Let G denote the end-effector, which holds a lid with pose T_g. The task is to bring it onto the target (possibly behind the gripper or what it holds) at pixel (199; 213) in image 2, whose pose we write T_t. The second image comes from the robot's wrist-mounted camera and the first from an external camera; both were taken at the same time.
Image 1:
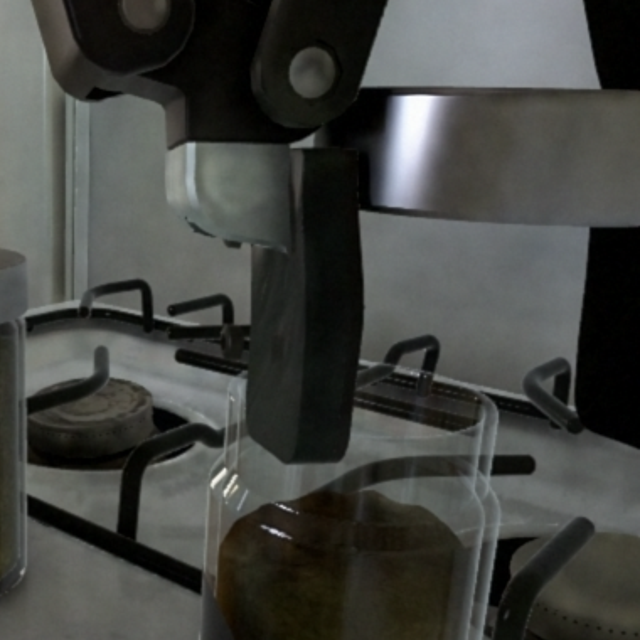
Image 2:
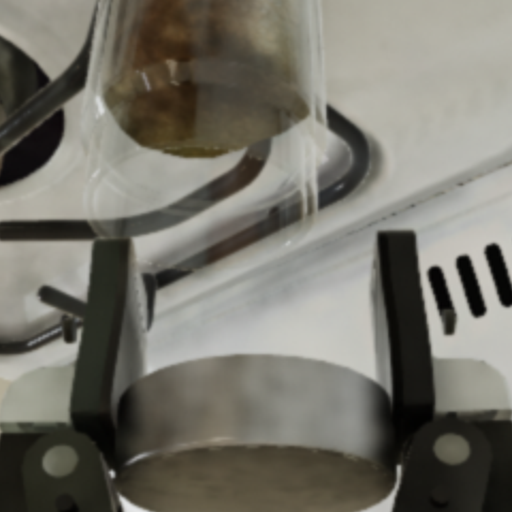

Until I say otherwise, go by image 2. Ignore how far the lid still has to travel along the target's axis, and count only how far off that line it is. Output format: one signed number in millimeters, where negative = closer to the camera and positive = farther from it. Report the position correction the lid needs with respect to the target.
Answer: -12.9
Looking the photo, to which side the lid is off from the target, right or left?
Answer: Right
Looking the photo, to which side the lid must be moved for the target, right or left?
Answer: Left
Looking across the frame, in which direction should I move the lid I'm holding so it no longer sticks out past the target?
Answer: To the left.
